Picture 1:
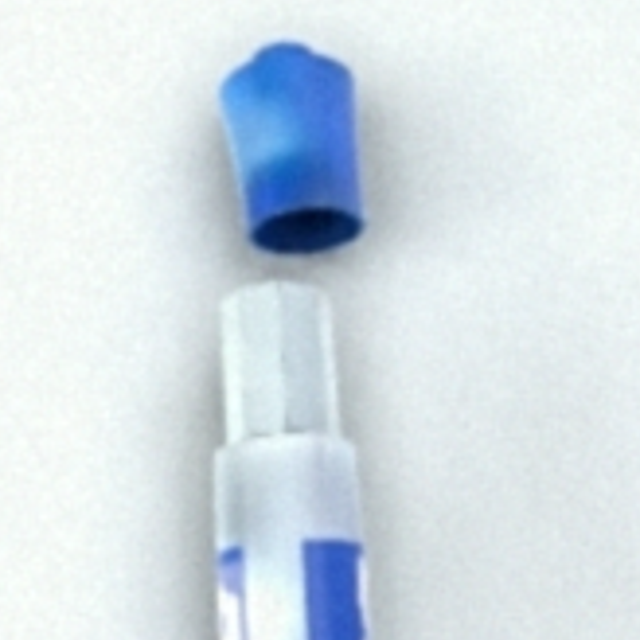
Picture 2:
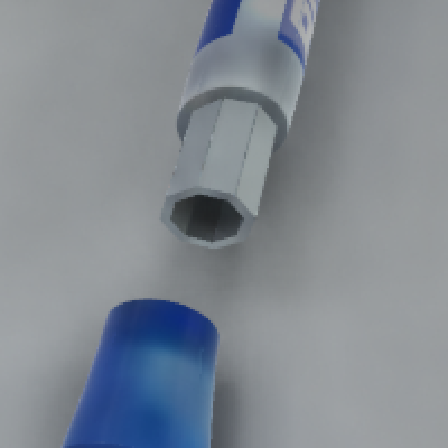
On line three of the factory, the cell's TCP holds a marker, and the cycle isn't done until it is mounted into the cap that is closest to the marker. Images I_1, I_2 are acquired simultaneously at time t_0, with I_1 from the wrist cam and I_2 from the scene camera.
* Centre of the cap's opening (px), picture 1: (306, 231)
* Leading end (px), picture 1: (275, 301)
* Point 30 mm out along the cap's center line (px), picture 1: (333, 445)
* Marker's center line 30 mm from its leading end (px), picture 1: (289, 544)
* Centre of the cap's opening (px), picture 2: (160, 331)
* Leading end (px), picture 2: (205, 219)
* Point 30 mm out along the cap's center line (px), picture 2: (192, 182)
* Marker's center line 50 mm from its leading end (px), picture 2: (264, 4)
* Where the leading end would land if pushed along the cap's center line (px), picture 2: (191, 294)
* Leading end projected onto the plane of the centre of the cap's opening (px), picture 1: (264, 204)
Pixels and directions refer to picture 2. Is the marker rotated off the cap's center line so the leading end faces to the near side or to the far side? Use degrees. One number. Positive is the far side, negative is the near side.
0
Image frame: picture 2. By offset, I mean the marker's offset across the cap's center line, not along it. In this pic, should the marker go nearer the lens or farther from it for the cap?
Farther
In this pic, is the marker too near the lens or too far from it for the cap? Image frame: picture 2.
Too near
